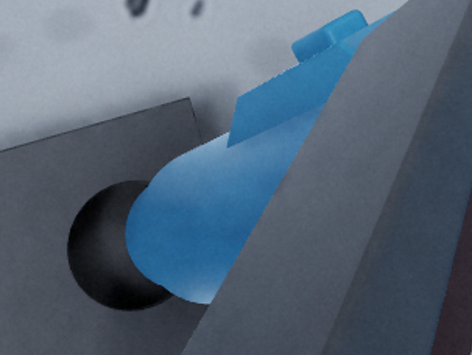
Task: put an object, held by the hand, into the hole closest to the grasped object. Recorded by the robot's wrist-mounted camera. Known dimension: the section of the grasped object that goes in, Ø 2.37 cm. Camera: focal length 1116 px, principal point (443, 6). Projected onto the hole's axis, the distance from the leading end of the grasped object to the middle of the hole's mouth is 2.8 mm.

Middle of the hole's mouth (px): (134, 244)
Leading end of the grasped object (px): (179, 231)
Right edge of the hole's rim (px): (199, 245)
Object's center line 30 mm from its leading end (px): (227, 221)
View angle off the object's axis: 17°
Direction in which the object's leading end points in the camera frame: [-0.49, 0.23, 0.84]
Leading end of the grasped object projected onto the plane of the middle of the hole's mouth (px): (178, 231)
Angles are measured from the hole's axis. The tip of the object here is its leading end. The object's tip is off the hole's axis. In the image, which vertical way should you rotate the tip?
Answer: Up
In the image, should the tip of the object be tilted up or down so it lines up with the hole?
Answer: up
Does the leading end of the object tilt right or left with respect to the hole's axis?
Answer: Left
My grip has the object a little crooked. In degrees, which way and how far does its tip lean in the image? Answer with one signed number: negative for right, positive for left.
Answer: 11°
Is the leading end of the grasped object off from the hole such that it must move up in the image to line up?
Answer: No
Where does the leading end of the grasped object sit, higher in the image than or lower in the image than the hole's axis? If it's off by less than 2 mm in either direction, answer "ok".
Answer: Higher
